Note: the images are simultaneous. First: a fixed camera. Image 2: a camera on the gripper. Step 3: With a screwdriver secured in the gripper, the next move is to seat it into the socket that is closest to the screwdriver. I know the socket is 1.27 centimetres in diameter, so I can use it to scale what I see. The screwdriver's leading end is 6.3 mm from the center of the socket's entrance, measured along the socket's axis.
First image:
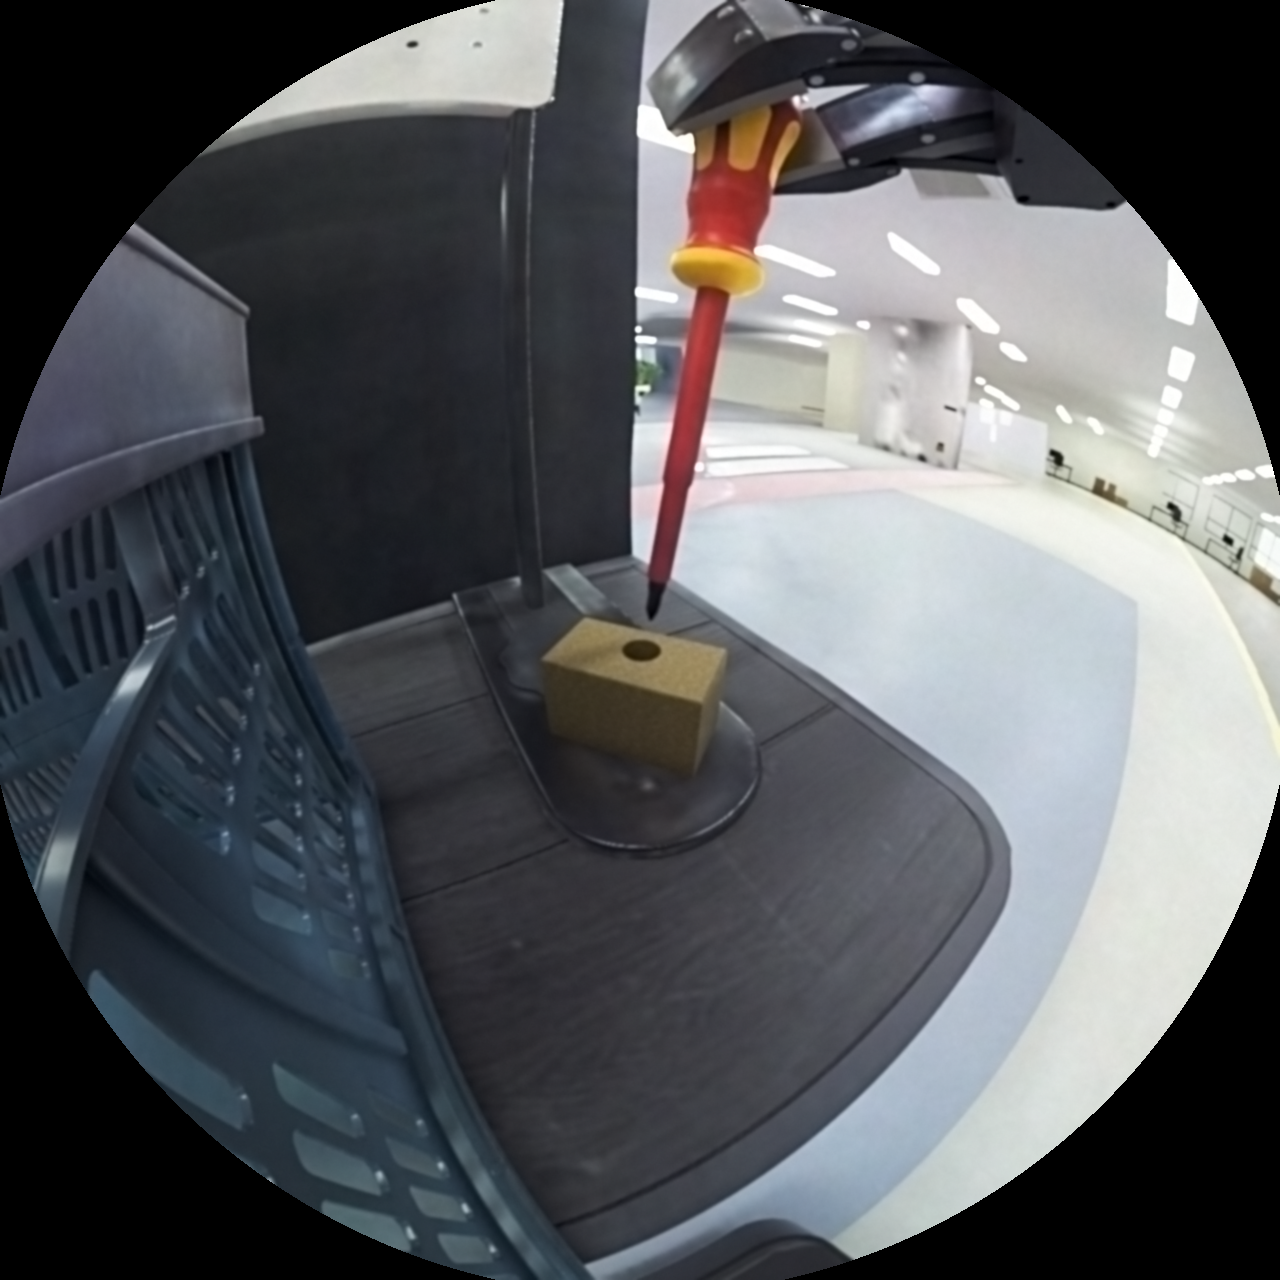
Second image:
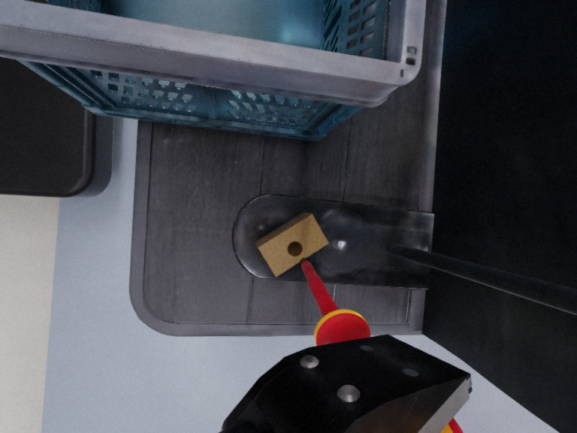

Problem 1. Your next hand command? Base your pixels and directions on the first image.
Tilt the screwdriver's tail end 9° left, pivoting on its leading end. Move the screwdriver 2.8 mm left and 8.4 mm closer to the camera. Then guide it straight in.
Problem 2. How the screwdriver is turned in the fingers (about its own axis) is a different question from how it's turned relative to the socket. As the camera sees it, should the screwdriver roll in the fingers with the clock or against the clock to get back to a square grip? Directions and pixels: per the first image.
with the clock
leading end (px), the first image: (650, 620)
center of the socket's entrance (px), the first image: (641, 650)
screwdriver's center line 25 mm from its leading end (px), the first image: (665, 549)
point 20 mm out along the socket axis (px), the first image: (642, 594)
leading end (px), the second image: (302, 258)
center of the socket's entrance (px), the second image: (295, 248)
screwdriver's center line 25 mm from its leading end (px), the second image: (308, 270)
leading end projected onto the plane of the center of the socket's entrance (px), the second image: (300, 257)
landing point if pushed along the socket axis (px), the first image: (650, 636)
